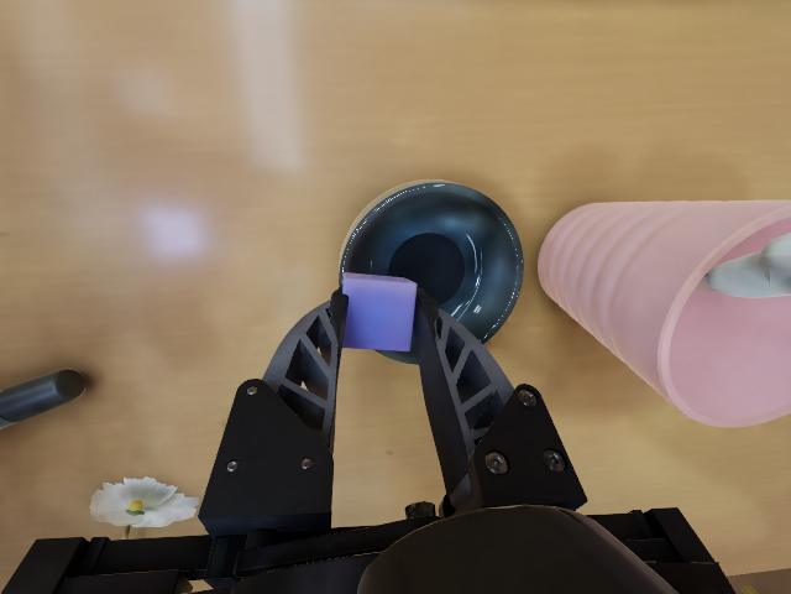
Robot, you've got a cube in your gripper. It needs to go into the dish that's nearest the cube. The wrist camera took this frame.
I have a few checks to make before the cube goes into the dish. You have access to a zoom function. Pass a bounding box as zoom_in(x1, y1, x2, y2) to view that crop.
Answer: zoom_in(200, 90, 650, 540)
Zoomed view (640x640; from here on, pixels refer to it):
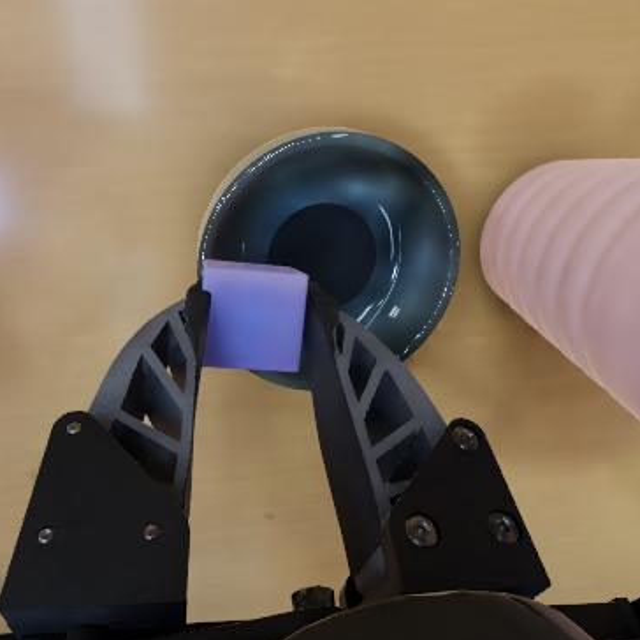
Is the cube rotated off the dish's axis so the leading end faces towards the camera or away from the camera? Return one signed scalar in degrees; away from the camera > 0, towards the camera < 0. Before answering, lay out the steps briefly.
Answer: If it were straight, the cube would be seen about 20° from end-on
It's seen about 10° from end-on
Its back end leans 20 - 10 = 10° towards the camera, so its leading end points away from the camera
Answer: 10
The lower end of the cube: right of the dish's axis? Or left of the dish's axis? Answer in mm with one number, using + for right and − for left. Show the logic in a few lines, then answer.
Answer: Leading end at (244, 305), dish at (333, 273)
Gap along the axis ≈ 6.9 mm
Pushed straight in, it lands at (244, 298)
Its miss has a component of 91.9 px left
Scale that way ≈ 2.84 px/mm
Offset = 91.9 / 2.84 = 32.4 mm
Answer: -32.4
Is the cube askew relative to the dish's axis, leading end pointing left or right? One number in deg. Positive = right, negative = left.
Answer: -7
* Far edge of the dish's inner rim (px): (366, 374)
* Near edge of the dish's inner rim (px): (293, 154)
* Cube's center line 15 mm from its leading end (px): (248, 312)
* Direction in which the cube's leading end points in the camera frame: [-0.15, -0.13, 0.98]
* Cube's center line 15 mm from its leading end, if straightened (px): (246, 322)
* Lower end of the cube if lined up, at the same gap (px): (337, 279)
